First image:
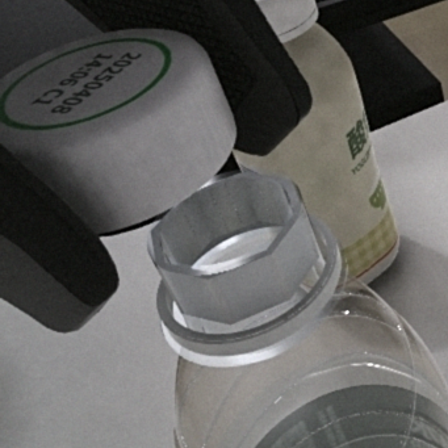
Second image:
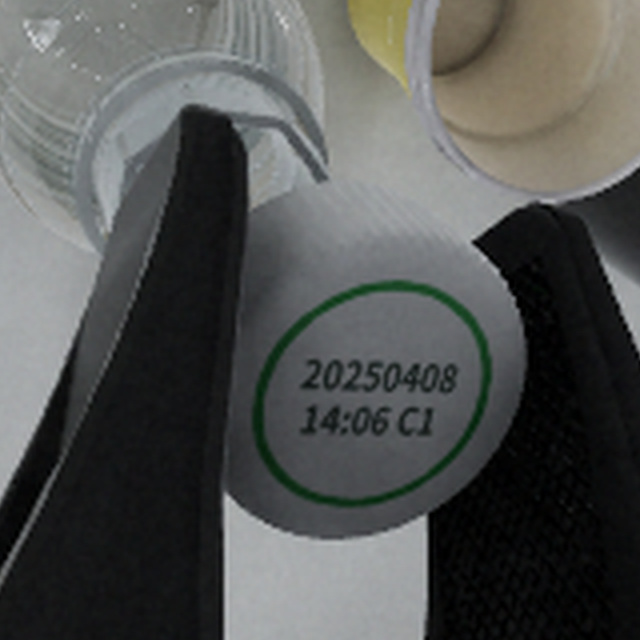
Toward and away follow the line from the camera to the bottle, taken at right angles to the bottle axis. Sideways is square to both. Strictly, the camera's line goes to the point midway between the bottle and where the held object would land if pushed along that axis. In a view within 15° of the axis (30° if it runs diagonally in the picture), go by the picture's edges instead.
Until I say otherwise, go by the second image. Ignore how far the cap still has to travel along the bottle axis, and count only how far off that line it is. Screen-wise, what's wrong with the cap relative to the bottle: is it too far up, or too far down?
It's too far down on the screen.
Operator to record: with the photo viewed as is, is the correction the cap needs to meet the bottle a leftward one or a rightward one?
Leftward
